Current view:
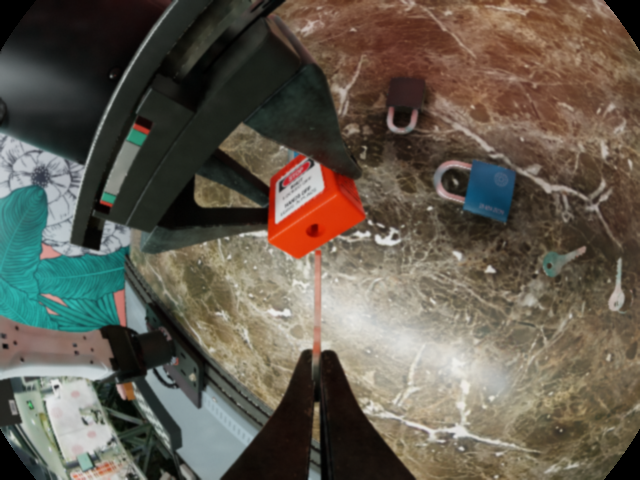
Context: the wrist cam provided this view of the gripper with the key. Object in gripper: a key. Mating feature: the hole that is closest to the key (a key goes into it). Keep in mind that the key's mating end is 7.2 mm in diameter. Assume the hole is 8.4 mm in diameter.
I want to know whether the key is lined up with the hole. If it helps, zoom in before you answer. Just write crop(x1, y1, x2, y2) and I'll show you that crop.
crop(260, 190, 420, 350)
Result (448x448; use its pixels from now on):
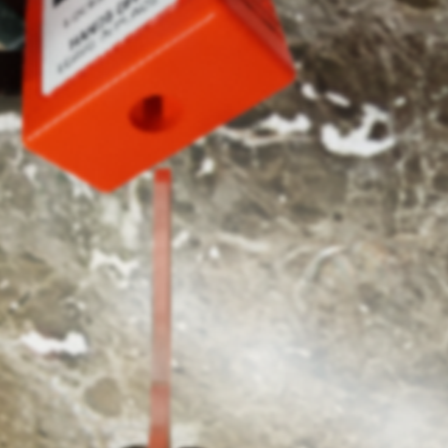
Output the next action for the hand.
Swing the key's tail end 8° to the right and 17° nearer to the camera, pivoting on its leading end. Then push it straight in.
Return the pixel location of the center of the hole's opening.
(156,114)
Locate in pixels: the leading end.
(163,171)
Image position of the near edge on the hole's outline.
(153,95)
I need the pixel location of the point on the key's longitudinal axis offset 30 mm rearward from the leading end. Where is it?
(161,391)
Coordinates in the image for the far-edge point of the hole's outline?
(159,132)
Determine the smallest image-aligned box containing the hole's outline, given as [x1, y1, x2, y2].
[128, 94, 184, 133]
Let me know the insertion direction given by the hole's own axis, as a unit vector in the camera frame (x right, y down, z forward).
[-0.11, -0.76, 0.64]
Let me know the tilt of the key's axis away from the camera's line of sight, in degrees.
70°
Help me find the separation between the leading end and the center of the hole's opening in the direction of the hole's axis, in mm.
10.3 mm
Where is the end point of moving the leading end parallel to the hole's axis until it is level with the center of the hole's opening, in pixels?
(155,116)
